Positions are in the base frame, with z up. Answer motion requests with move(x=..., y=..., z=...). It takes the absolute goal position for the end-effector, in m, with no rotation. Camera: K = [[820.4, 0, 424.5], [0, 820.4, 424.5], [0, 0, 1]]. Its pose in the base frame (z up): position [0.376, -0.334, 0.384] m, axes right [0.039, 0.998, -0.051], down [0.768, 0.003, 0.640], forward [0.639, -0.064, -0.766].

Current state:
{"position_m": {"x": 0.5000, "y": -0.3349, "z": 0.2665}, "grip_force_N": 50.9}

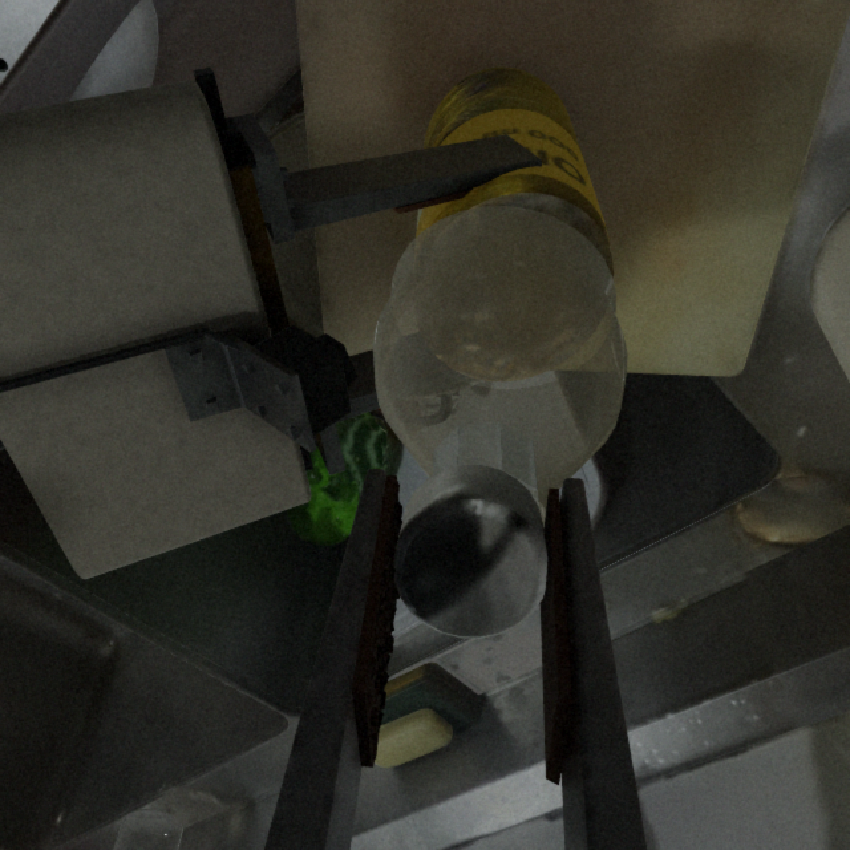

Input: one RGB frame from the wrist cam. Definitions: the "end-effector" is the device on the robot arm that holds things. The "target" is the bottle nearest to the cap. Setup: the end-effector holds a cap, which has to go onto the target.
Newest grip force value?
50.9 N
